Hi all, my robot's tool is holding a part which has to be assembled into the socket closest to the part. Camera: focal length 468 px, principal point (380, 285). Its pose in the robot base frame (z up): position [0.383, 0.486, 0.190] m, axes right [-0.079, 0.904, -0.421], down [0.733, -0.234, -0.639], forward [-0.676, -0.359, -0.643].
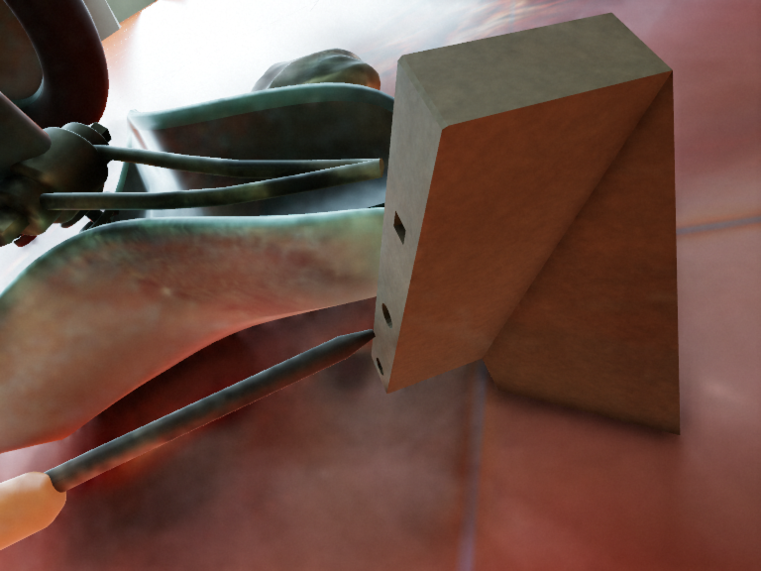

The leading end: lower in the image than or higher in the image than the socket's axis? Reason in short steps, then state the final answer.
Leading end at (373, 332), socket at (387, 315)
Gap along the axis ≈ 3.2 mm
Pushed straight in, it lands at (386, 328)
Its miss has a component of 11.7 px down in the image
Scale that way ≈ 4.24 px/mm
Offset = 11.7 / 4.24 = 2.8 mm
So: Lower
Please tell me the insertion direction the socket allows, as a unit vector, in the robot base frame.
[-0.44, 0.83, -0.34]
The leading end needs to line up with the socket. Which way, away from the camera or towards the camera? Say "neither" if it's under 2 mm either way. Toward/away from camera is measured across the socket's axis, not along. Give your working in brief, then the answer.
Leading end at (373, 332), socket at (387, 315)
Gap along the axis ≈ 3.2 mm
Pushed straight in, it lands at (386, 328)
Its miss has a component of 4.8 px away from the camera
Scale that way ≈ 0.89 px/mm
Offset = 4.8 / 0.89 = 5.4 mm
So: Towards
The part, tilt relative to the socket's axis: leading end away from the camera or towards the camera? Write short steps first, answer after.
If it were straight, the part would be seen about 80° from end-on
It's seen about 85° from end-on
Its rear end leans 85 - 80 = 5° away from the camera, so its leading end points towards the camera
So: Towards
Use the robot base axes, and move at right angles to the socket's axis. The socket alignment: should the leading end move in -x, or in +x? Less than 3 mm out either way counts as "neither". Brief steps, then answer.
Move down in the image ≈ -2.8 mm, along [0.72, 0.10, -0.69]
Move away from the camera ≈ -5.4 mm, along [-0.54, -0.55, -0.64]
x: -2.8 × 0.72 + -5.4 × -0.54 = 0.9 mm
So: neither
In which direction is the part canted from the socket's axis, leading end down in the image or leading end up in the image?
Up
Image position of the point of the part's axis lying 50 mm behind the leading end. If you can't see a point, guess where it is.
(172, 424)
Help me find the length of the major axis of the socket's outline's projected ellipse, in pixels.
27 px
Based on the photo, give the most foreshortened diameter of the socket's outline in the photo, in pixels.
6 px
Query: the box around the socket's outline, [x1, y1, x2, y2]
[381, 303, 392, 328]
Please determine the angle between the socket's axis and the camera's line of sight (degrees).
78°
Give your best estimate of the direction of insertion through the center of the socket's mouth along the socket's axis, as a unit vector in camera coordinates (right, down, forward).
[0.93, -0.30, 0.22]
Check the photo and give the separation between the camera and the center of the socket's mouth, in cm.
10.8 cm
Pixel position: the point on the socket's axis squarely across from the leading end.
(374, 320)
